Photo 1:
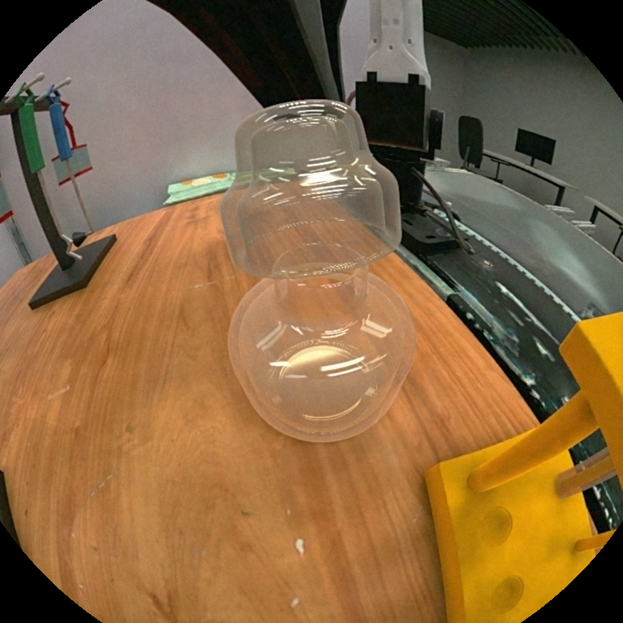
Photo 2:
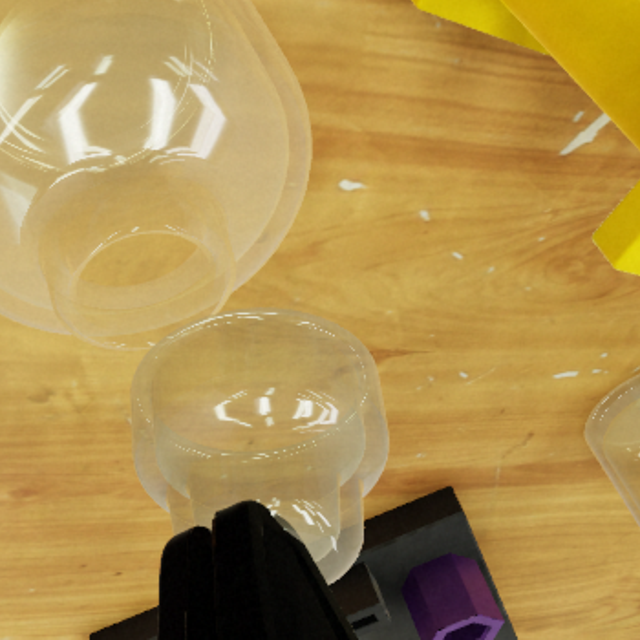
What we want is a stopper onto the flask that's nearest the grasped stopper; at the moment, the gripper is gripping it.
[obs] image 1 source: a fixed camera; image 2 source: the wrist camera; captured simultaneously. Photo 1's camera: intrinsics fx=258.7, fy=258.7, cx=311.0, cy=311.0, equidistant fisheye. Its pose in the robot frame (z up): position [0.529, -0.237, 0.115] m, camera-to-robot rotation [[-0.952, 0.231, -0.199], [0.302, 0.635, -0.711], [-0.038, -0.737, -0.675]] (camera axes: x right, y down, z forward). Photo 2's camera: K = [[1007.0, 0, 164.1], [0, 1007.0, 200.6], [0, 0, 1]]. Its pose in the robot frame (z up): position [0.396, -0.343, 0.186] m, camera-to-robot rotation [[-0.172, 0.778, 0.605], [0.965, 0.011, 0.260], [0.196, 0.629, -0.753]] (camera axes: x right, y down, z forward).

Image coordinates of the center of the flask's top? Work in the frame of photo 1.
[320, 261]

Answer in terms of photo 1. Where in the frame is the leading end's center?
[315, 242]

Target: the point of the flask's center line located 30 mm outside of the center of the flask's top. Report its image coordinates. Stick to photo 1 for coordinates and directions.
[317, 166]

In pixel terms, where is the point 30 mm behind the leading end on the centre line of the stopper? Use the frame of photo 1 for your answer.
[294, 111]

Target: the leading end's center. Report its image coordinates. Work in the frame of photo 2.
[253, 387]

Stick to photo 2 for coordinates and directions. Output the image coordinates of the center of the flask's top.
[146, 292]

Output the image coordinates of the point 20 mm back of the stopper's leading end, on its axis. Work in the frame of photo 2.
[264, 499]

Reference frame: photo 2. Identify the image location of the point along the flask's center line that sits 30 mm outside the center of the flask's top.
[186, 442]

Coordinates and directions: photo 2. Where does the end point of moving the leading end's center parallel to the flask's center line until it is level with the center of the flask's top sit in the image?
[229, 317]

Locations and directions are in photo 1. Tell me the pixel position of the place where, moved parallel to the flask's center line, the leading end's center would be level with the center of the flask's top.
[317, 294]

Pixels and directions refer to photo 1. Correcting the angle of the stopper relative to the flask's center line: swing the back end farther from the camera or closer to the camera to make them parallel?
Closer

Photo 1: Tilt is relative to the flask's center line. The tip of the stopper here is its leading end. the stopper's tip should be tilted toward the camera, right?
no

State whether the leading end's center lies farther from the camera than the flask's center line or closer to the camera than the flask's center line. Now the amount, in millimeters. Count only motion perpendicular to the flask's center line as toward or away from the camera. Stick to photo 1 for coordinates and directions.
Closer, 16.7 mm

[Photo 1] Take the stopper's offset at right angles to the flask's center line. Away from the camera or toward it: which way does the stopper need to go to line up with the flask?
away

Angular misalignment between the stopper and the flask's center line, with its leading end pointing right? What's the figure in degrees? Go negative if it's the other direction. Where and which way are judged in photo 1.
6.3
